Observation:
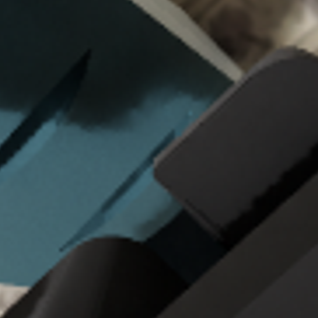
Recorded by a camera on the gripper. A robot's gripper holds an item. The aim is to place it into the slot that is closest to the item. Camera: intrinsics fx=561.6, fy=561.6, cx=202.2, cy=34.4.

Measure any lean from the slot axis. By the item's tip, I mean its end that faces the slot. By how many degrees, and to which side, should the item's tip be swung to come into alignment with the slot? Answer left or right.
3 degrees, left
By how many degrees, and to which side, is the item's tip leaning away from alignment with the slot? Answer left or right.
3 degrees, right
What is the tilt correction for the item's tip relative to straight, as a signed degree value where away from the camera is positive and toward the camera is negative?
-8°
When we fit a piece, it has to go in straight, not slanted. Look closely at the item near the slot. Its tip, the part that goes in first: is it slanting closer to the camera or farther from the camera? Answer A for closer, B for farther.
B
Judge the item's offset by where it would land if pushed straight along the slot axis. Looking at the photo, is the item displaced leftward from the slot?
No
